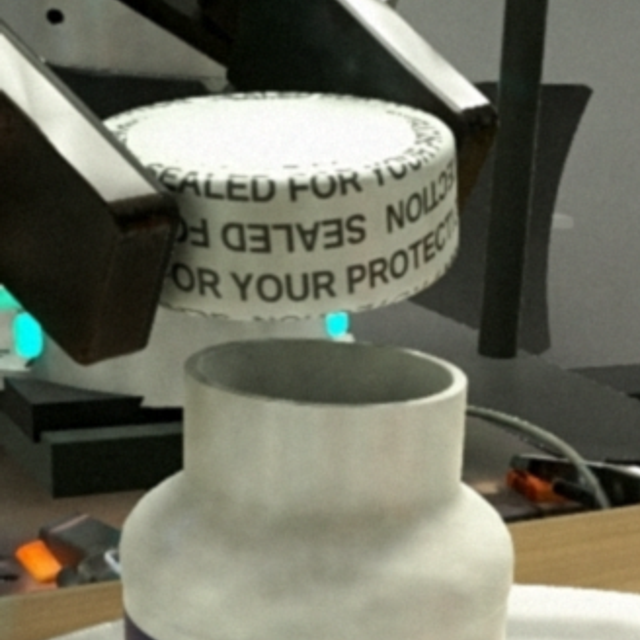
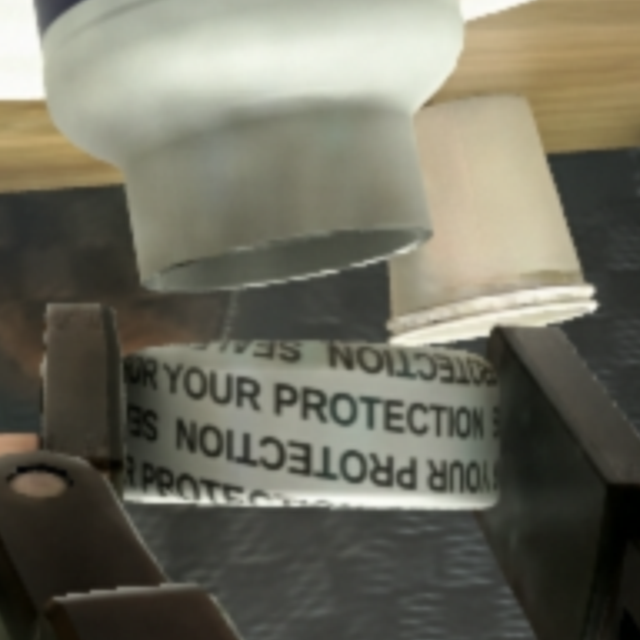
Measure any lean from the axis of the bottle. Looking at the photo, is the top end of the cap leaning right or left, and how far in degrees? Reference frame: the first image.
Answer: Left, 6°
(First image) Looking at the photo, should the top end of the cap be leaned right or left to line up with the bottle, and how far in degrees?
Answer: Right, 6°
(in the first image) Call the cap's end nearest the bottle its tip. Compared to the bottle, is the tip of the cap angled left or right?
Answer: Right.
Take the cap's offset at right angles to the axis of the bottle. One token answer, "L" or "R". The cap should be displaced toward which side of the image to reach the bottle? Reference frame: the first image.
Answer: R
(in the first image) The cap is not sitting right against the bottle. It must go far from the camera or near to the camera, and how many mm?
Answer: Near to the camera, by 4 mm.
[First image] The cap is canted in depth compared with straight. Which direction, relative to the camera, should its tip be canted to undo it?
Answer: Toward the camera
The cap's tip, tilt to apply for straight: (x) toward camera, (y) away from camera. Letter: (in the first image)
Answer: x
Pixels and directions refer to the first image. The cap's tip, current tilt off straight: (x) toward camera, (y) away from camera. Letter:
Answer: y
